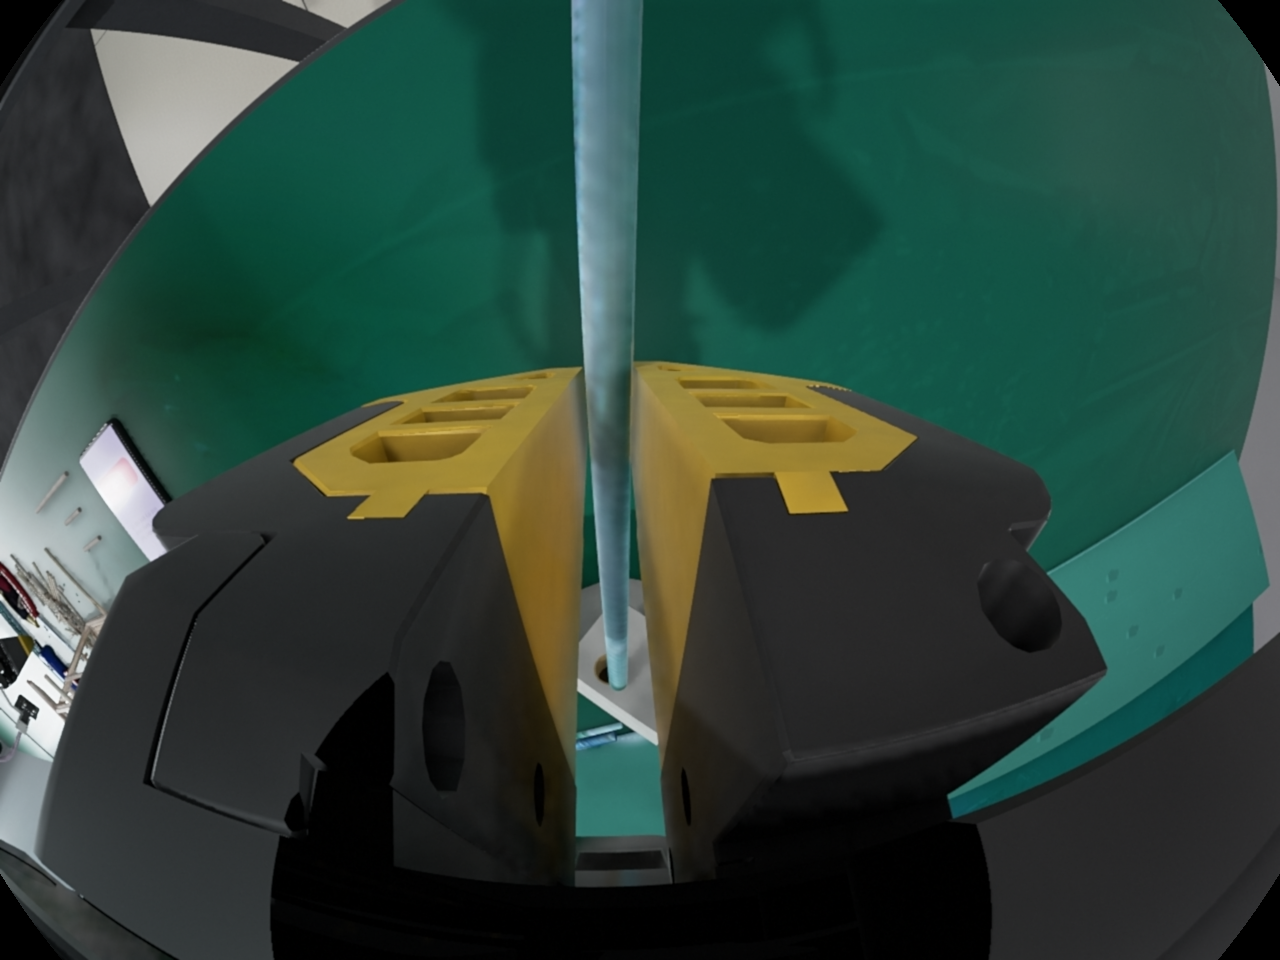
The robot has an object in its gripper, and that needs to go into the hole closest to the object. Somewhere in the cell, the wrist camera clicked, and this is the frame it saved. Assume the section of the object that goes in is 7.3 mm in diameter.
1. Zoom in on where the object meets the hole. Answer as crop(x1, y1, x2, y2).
crop(560, 630, 670, 740)
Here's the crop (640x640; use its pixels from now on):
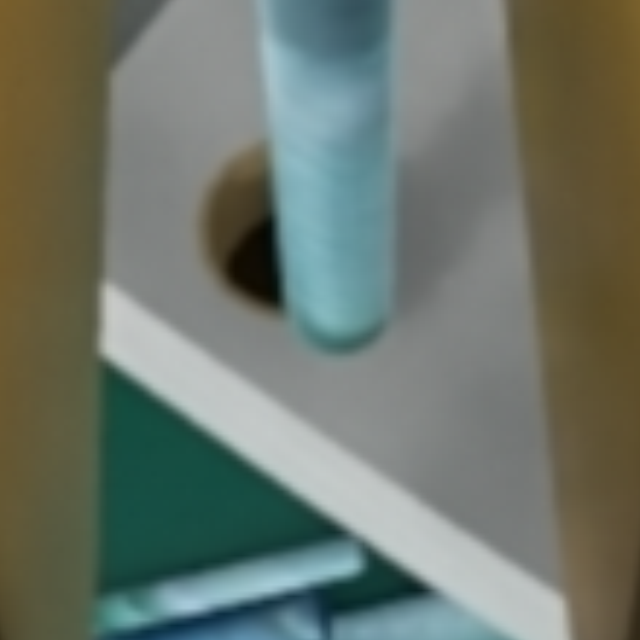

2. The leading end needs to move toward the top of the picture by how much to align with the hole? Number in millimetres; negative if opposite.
6.9

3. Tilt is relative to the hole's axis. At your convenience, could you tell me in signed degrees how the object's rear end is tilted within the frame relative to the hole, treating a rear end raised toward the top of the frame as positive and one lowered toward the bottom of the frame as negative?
+4.4°

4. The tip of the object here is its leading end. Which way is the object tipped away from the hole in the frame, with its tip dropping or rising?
dropping
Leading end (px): (339,307)
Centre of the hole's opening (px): (294,227)
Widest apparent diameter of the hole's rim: 178 px
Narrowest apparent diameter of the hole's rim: 165 px
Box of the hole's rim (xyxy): [205, 143, 383, 312]
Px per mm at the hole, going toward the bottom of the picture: 13.0
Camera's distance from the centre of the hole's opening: 22.6 cm
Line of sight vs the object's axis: 16.4°

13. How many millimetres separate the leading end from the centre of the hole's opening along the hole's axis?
Can't tell exactly when looking along the axis: about 0 to 18 mm. A side view would settle it.
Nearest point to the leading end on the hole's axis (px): (292,215)
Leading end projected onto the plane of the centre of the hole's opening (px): (340,318)
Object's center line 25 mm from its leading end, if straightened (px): (332,227)
